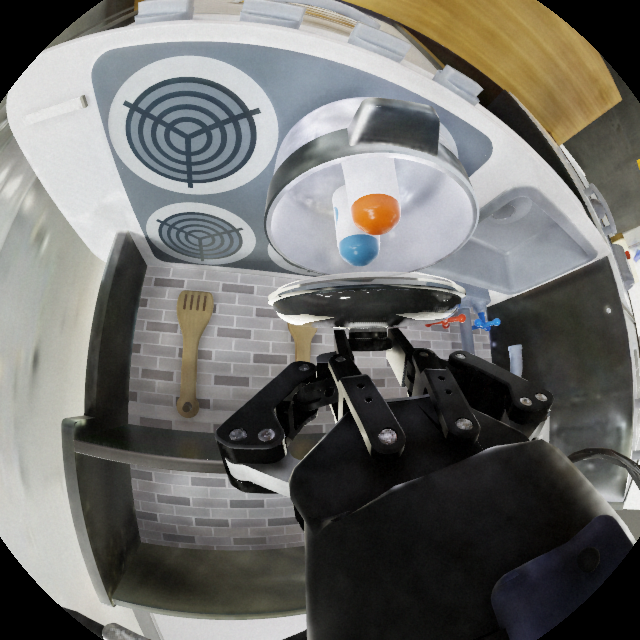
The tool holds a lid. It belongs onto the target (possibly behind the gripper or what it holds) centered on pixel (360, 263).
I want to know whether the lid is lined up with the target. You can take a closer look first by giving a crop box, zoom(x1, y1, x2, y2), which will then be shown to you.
zoom(190, 140, 510, 460)
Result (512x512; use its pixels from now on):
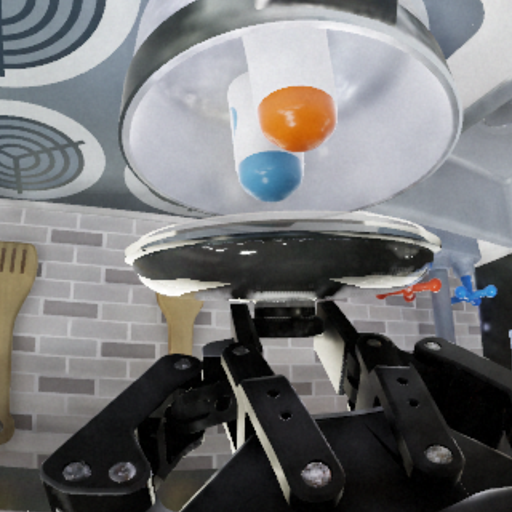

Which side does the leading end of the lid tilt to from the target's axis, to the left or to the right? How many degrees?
1° right

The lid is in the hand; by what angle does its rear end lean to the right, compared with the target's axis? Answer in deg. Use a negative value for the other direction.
-1
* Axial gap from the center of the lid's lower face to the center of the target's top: 23.3 mm
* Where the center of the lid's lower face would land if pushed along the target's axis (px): (278, 194)
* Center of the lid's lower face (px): (282, 246)

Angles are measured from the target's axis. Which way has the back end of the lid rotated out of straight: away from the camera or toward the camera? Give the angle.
Away from the camera, 11°

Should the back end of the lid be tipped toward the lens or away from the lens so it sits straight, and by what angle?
Toward the lens, 11°
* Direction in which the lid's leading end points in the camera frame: [-0.01, -1.00, 0.08]
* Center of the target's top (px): (272, 196)
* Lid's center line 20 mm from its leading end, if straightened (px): (285, 296)

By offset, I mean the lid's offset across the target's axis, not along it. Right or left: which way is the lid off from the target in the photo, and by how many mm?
Right, 2.9 mm

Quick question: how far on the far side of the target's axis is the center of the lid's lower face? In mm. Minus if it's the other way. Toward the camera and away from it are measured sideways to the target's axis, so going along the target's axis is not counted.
-1.9
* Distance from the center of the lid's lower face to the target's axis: 3.4 mm
